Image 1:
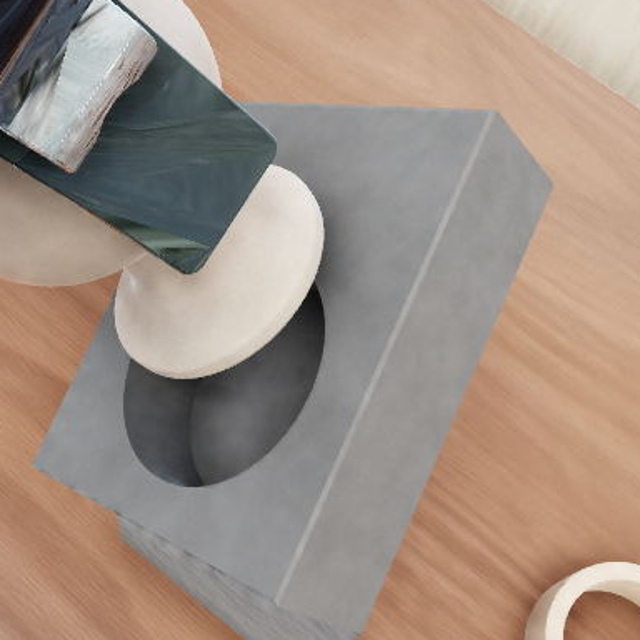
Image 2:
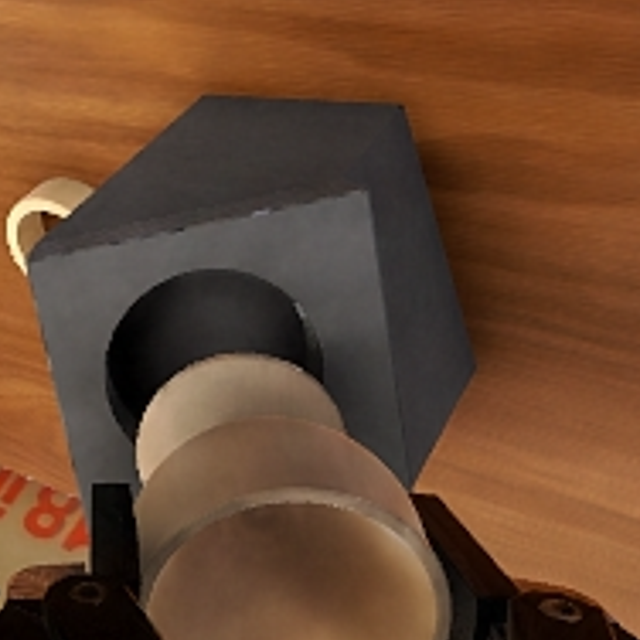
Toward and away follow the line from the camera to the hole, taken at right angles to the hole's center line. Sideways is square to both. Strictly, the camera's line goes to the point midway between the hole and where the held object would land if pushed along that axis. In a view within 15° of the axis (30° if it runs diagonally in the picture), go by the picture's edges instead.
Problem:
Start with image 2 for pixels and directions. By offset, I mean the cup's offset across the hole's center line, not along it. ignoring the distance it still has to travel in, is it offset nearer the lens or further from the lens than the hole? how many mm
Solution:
further from the lens, 13.9 mm

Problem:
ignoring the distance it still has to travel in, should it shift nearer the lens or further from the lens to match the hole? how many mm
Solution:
nearer the lens, 13.9 mm

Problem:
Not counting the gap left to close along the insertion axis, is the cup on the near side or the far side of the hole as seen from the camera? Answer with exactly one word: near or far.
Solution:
far

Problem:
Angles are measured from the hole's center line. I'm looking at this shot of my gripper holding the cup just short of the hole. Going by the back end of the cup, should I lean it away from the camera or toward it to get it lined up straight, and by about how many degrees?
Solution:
Toward the camera, 7°

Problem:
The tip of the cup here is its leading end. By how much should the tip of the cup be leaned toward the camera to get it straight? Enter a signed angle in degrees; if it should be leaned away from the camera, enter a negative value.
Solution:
-7°
